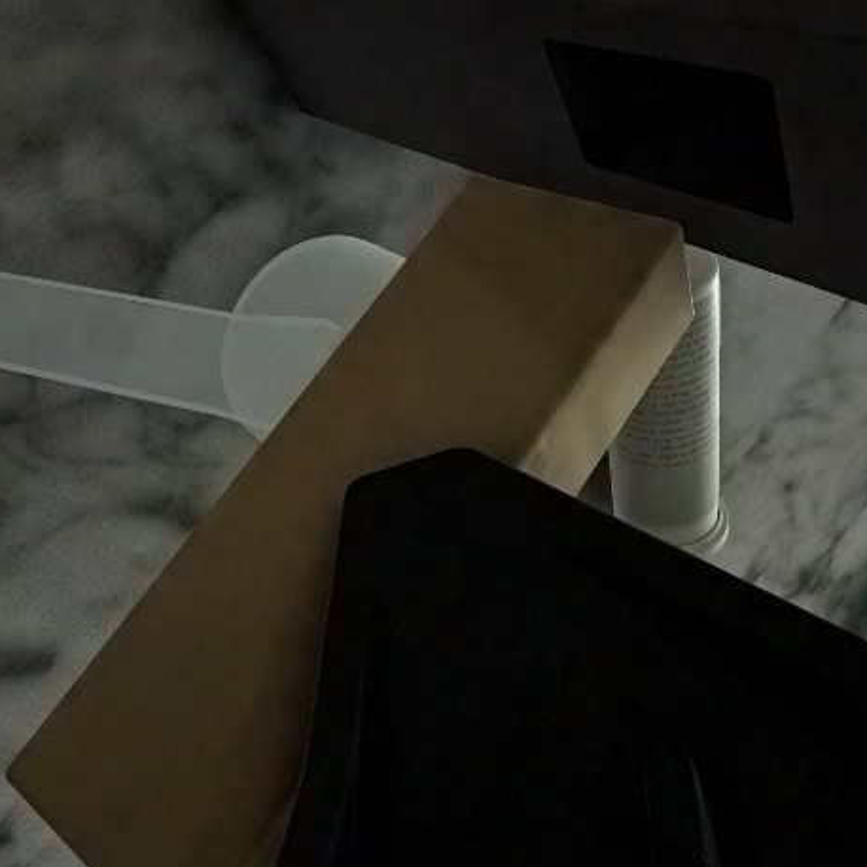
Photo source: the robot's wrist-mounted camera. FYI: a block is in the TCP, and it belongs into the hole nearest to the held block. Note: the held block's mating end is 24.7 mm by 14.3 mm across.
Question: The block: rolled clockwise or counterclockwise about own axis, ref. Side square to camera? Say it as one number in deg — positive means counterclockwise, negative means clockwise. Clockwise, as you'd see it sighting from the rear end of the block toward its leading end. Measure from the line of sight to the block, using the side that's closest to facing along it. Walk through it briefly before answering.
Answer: Across its leading end, its midline runs from (489, 216) to (692, 270)
Square to the camera, that would run from (488, 175) to (680, 308)
So it's rolled about 33° counterclockwise
So: 33

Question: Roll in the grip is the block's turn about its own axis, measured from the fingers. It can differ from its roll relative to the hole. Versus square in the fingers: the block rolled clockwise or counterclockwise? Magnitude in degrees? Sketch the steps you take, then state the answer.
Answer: Across its leading end, its midline runs from (489, 216) to (692, 270)
Square in the fingers, that would run from (494, 227) to (689, 257)
So it's rolled about 9° clockwise
So: Clockwise, 9°

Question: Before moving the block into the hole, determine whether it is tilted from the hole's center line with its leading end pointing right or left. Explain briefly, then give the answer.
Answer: Leading end at (583, 241)
50 mm back along its center line: (301, 634)
If it were straight, that would be at (248, 589)
The difference has a component of 66.0 px right
At about 10.57 px/mm, that's 66.0 / 10.57 = 6.2 mm
Its rear end leans asin(6.2 / 50) = 7° that way, so its leading end points left
So: Left

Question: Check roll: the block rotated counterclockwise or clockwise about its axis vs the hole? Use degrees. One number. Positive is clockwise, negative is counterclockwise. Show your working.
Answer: Across its leading end, its midline runs from (489, 216) to (692, 270)
Matched to the hole, that would run from (493, 225) to (690, 261)
So it's rolled about 6° clockwise
So: 6

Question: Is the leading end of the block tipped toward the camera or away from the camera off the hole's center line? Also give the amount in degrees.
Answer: Away, 7°

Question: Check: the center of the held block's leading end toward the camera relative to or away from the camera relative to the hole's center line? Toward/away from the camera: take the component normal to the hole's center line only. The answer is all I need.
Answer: Away

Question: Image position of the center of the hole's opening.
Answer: (663, 127)

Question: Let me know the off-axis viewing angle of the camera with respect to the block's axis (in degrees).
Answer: 58°

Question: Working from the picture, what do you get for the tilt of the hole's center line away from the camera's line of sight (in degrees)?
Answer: 57°

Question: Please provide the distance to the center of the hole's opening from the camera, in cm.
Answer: 10.5 cm

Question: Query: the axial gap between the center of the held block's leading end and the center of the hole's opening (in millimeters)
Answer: 12.1 mm

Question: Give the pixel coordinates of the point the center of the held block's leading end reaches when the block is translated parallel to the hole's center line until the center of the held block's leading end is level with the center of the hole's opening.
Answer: (657, 165)

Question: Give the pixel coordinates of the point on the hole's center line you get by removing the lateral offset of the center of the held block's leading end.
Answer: (585, 208)
